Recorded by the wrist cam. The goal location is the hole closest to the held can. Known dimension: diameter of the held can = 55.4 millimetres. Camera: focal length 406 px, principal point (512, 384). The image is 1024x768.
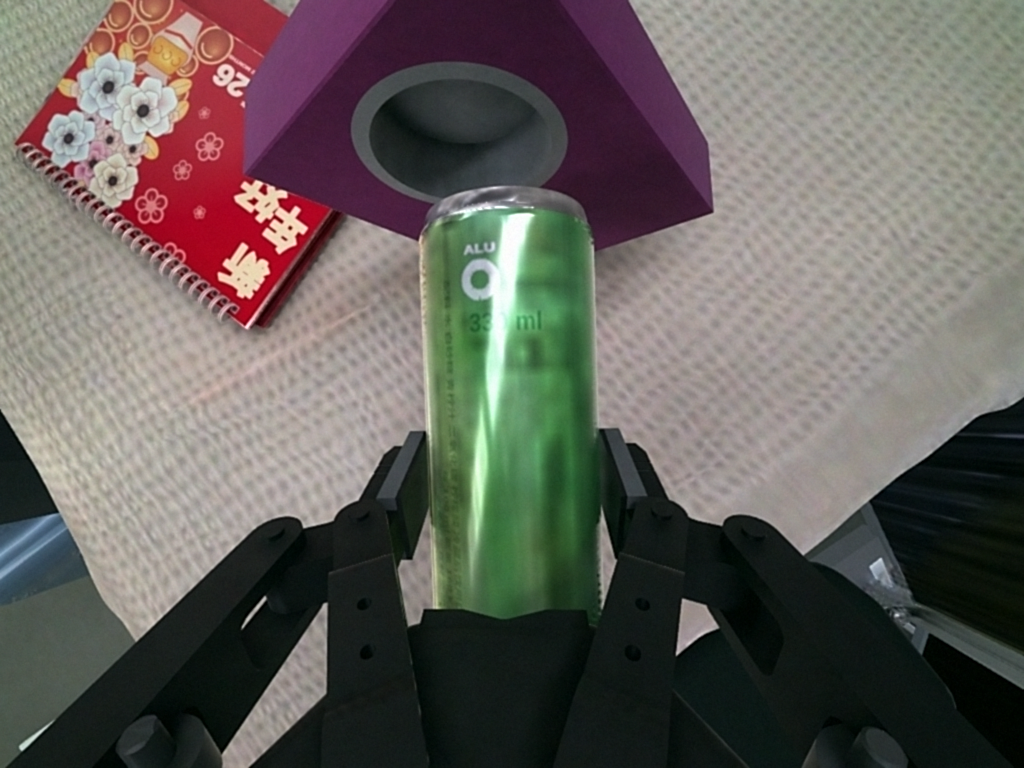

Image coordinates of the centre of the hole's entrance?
(462, 152)
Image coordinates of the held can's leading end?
(505, 219)
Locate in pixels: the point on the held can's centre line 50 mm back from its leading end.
(510, 374)
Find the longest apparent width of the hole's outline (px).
182 px
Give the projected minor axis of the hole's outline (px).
120 px
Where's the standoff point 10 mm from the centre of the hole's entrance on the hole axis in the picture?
(463, 181)
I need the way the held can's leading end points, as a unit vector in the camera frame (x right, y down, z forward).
[-0.03, -1.00, -0.03]
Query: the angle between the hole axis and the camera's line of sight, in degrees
55°
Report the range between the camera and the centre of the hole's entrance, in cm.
15.4 cm
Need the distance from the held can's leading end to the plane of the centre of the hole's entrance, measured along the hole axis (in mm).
23.1 mm
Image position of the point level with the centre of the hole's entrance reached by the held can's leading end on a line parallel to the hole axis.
(502, 152)
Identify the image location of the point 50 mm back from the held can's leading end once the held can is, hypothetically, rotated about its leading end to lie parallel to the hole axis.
(510, 373)
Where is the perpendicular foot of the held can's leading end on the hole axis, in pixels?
(464, 220)
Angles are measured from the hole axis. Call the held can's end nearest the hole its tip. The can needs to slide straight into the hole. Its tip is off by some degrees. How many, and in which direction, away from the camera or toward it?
7 degrees, toward the camera.
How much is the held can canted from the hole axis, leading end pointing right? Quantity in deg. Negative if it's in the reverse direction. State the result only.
0
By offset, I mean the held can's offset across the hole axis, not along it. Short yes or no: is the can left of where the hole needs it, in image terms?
No
